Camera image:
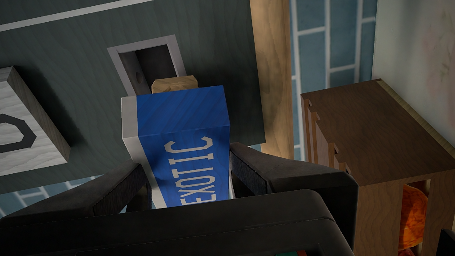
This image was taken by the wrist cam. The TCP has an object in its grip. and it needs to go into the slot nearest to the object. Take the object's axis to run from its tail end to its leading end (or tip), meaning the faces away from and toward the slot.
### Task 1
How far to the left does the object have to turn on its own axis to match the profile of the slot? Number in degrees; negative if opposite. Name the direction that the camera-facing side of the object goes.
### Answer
7

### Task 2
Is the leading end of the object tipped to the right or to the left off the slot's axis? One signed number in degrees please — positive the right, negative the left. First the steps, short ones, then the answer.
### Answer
Leading end at (178, 102)
30 mm back along its center line: (185, 163)
If it were straight, that would be at (182, 154)
The difference has a component of 3.5 px to the right
At about 2.53 px/mm, that's 3.5 / 2.53 = 1.4 mm
Its tail end leans asin(1.4 / 30) = 3° that way, so its leading end points to the left
Answer: -3

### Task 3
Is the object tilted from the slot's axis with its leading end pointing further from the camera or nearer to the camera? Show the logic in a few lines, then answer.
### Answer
If it were straight, the object would be seen about 42° from end-on
It's seen about 56° from end-on
Its tail end leans 56 - 42 = 14° further from the camera, so its leading end points nearer to the camera
Answer: Nearer

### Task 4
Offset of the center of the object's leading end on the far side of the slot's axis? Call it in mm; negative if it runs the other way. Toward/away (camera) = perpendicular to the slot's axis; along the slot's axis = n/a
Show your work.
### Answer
Leading end at (178, 102), slot at (157, 87)
Gap along the axis ≈ 7.4 mm
Pushed straight in, it lands at (178, 91)
Its miss has a component of 4.6 px further from the camera
Scale that way ≈ 1.7 px/mm
Offset = 4.6 / 1.7 = 2.7 mm
Answer: 2.7

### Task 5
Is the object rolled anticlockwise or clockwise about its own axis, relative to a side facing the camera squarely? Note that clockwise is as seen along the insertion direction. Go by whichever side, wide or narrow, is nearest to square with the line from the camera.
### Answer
Anticlockwise

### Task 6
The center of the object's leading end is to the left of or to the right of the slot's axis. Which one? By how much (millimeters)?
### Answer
Right, 9.0 mm

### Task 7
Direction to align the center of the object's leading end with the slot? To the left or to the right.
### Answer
Left

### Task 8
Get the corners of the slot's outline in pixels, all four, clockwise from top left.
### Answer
(119, 54), (167, 44), (190, 115), (149, 123)

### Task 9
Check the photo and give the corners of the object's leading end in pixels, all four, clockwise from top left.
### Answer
(153, 78), (194, 73), (199, 122), (166, 126)

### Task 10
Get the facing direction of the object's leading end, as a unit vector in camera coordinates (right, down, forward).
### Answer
[-0.15, -0.86, 0.49]
